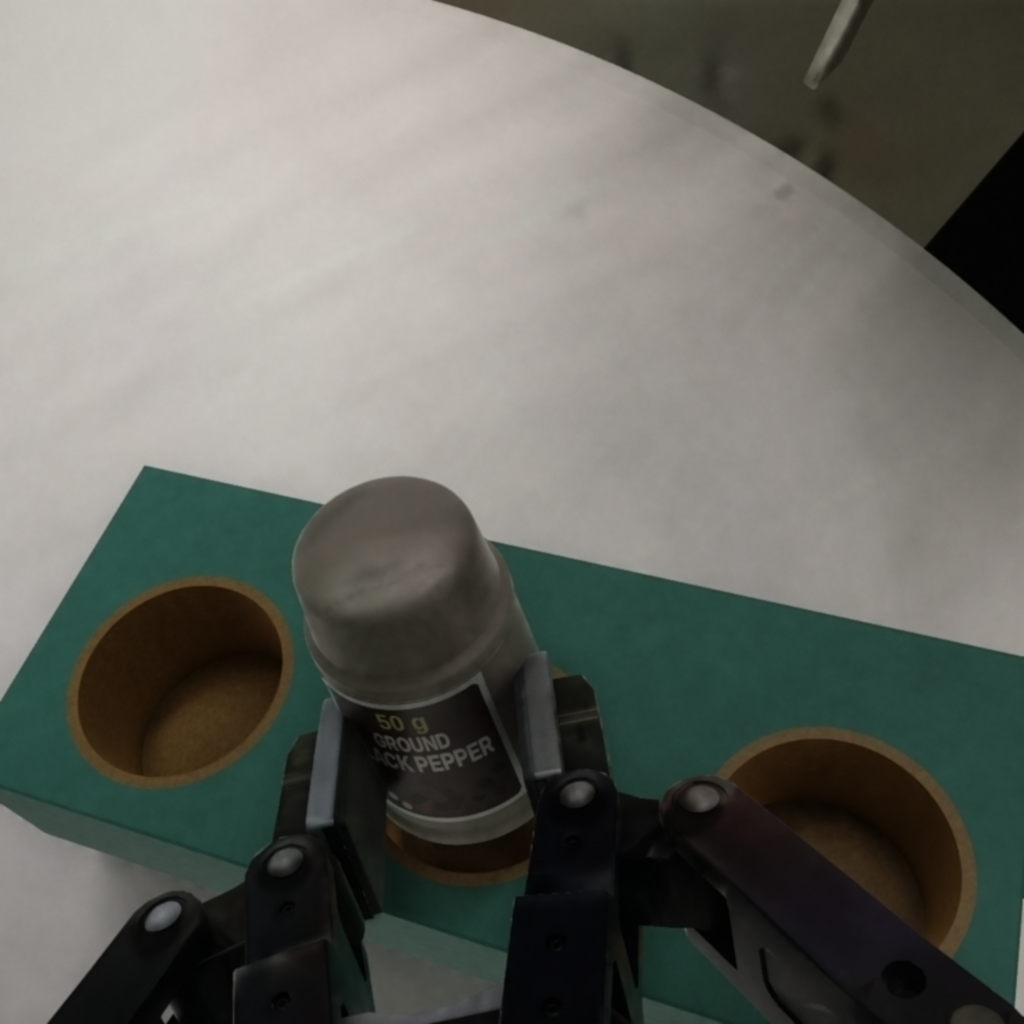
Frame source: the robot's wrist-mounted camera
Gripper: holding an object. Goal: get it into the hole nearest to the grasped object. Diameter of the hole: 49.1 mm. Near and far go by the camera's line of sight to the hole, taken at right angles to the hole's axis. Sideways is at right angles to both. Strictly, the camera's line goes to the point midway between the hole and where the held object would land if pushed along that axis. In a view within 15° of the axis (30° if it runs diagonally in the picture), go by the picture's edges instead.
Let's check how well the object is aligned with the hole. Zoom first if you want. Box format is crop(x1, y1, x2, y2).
crop(190, 460, 730, 1000)
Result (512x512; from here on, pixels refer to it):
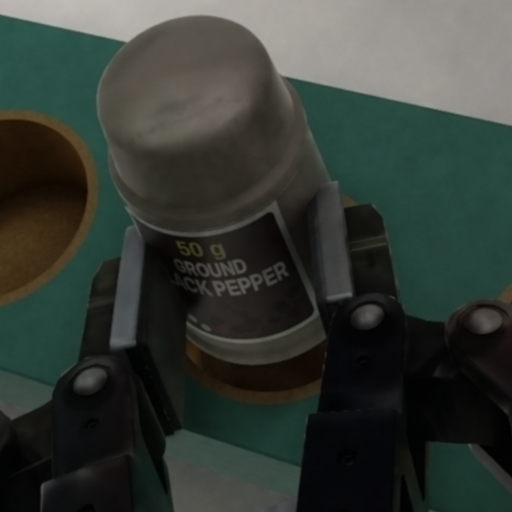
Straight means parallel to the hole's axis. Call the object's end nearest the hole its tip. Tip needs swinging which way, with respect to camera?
Away from the camera.
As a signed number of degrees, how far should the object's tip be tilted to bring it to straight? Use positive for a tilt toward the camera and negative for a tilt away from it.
-9°
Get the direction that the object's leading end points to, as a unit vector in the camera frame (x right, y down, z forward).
[0.18, 0.66, 0.73]
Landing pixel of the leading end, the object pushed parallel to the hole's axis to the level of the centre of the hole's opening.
(270, 283)
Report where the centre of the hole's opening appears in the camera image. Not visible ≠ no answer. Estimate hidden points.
(272, 282)
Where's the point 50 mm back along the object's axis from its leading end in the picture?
(208, 137)
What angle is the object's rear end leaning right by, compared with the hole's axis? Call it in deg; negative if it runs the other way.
-1
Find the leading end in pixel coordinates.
(265, 272)
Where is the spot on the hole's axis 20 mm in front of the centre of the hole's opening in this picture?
(258, 248)
